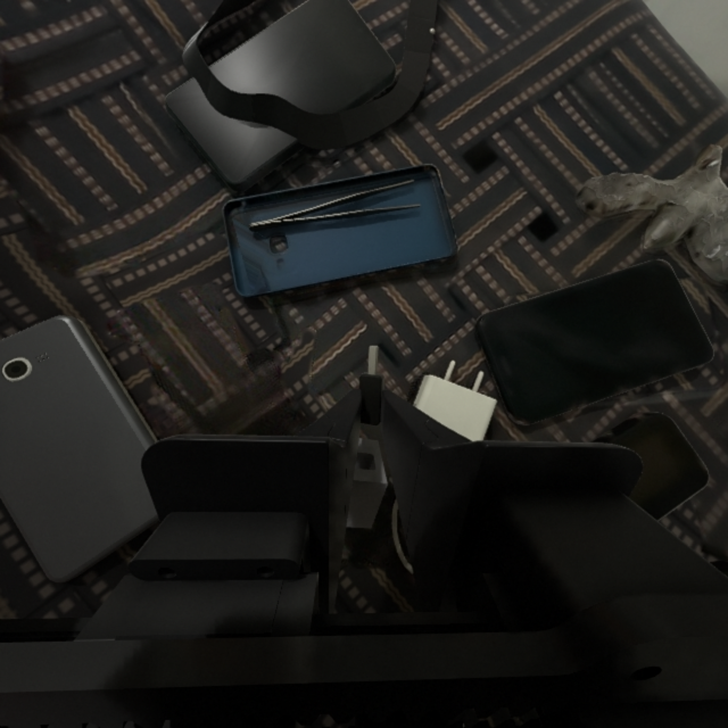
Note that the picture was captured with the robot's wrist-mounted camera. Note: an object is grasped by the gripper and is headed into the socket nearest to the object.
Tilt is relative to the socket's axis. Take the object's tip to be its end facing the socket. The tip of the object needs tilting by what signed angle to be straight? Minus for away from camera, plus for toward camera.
-11°
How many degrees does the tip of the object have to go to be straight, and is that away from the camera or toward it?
11°, away from the camera
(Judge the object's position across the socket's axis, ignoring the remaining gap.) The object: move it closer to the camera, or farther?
Closer
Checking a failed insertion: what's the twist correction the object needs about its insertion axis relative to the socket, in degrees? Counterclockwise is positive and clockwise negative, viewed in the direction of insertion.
25°
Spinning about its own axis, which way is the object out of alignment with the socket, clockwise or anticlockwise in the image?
It's out clockwise.
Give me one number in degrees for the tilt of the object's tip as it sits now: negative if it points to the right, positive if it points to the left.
-13°
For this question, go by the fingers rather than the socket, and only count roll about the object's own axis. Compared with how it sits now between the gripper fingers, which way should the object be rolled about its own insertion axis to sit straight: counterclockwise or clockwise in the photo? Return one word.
counterclockwise
